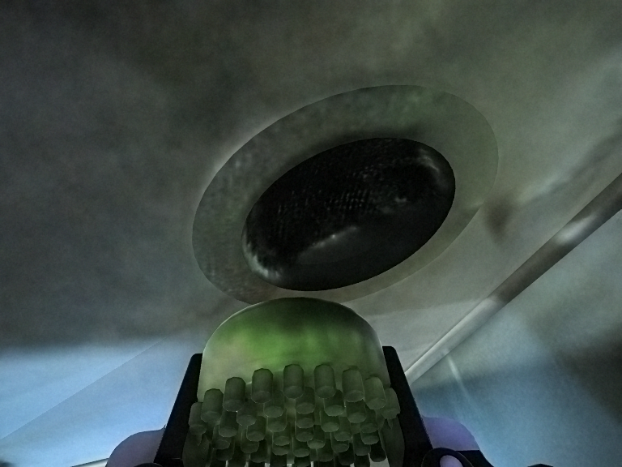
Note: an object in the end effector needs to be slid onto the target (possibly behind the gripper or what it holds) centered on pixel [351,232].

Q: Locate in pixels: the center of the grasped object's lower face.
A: (293, 350)
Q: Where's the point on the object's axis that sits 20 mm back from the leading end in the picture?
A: (295, 405)
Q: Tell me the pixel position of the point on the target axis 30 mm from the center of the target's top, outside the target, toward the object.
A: (381, 300)
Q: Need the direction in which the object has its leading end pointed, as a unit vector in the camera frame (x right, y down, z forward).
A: [-0.08, -0.60, 0.79]
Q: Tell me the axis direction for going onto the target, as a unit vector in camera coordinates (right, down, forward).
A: [-0.25, -0.75, 0.61]
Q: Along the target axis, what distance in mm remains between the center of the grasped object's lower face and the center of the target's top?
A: 30.7 mm
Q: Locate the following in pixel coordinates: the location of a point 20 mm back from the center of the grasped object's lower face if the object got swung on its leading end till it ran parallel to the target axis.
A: (307, 408)
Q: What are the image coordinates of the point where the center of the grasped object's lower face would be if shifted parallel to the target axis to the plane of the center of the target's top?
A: (277, 279)
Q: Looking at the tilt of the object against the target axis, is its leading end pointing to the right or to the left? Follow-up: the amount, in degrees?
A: Right, 7°
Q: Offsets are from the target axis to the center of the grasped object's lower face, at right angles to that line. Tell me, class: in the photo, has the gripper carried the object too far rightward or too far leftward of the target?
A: It has carried it too far leftward.
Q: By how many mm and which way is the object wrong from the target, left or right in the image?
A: 34.2 mm left
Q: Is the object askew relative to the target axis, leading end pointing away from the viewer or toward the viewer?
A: Away
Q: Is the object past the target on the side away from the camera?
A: Yes
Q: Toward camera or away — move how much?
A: 15.7 mm toward the camera.
